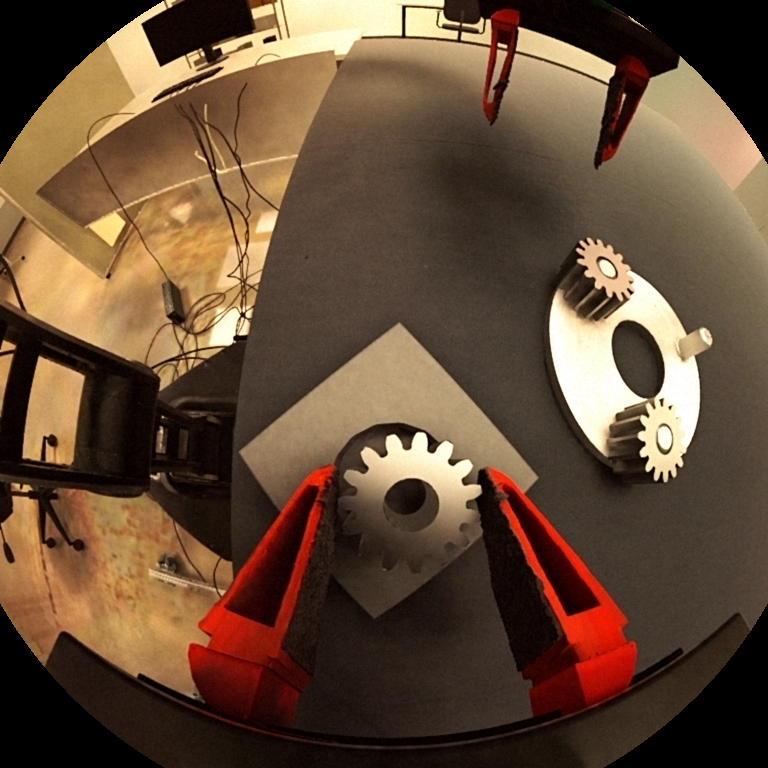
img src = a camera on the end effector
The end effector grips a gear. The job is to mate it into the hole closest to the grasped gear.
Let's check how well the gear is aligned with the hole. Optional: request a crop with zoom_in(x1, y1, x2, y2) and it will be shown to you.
zoom_in(280, 350, 540, 610)
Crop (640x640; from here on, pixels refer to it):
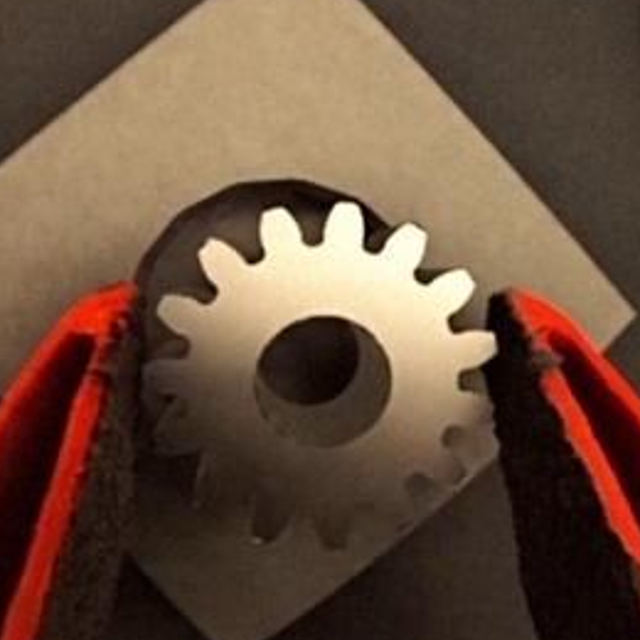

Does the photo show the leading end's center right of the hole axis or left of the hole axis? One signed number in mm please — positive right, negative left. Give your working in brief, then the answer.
Leading end at (308, 355), hole at (278, 332)
Gap along the axis ≈ 1.9 mm
Pushed straight in, it lands at (307, 354)
Its miss has a component of 28.9 px right
Scale that way ≈ 6.69 px/mm
Offset = 28.9 / 6.69 = 4.3 mm
Answer: 4.3

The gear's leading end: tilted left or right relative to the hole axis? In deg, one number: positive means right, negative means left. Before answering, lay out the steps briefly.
Leading end at (308, 355)
20 mm back along its center line: (319, 375)
If it were straight, that would be at (315, 370)
The difference has a component of 3.9 px right
At about 8.27 px/mm, that's 3.9 / 8.27 = 0.5 mm
Its back end leans asin(0.5 / 20) = 1° that way, so its leading end points left
Answer: -1

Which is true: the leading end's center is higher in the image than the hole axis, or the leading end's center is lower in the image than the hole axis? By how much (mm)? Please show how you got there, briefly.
Leading end at (308, 355), hole at (278, 332)
Gap along the axis ≈ 1.9 mm
Pushed straight in, it lands at (307, 354)
Its miss has a component of 22.5 px down in the image
Scale that way ≈ 6.54 px/mm
Offset = 22.5 / 6.54 = 3.4 mm
Answer: 3.4 mm lower

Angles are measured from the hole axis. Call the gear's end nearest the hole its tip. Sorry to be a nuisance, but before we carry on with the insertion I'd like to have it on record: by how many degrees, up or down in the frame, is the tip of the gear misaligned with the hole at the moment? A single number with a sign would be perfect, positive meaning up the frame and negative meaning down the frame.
+2°

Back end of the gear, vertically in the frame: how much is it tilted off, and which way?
2°, down
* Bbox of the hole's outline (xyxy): [125, 179, 431, 481]
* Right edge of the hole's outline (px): (433, 327)
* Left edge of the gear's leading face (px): (163, 354)
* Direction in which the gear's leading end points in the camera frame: [0.00, 0.24, 0.97]
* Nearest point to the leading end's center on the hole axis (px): (278, 332)
